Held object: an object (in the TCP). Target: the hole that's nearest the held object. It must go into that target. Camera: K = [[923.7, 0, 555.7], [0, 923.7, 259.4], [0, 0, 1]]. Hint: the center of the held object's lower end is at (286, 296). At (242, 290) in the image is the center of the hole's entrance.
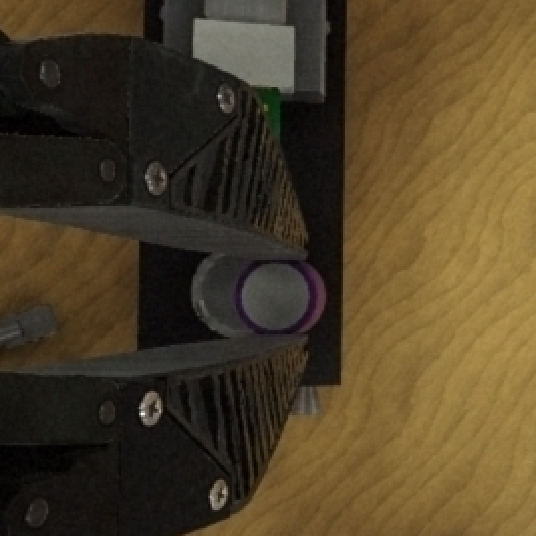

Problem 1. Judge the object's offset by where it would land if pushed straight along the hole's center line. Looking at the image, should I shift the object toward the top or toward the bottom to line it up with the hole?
Shift it toward the top of the image.
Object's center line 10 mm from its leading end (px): (275, 296)
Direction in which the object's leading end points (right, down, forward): [-0.04, 0.05, 1.00]
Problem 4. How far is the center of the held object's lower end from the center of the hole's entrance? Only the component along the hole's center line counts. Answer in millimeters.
Can't tell exactly from nearly end-on: roughly 5 to 29 mm. A side view would settle it.
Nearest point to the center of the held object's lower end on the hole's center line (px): (240, 291)
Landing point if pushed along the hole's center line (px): (286, 295)
